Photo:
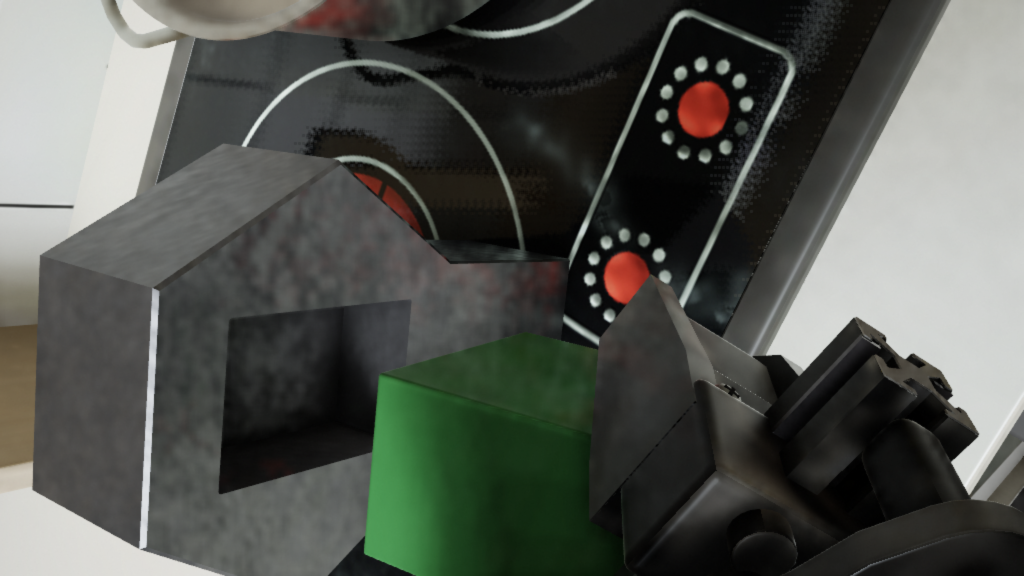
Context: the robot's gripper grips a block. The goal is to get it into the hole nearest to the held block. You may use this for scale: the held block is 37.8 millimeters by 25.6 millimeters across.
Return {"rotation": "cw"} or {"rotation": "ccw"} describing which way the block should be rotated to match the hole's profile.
{"rotation": "cw"}
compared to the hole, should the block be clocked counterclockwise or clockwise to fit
clockwise
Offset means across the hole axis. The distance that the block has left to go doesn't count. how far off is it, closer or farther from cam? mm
farther, 4.2 mm
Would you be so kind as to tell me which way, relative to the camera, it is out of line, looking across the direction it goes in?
Away from the camera
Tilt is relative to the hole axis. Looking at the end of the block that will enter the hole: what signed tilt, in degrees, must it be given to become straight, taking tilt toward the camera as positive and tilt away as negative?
-5°
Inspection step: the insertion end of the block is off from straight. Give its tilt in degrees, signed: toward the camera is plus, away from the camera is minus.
5°
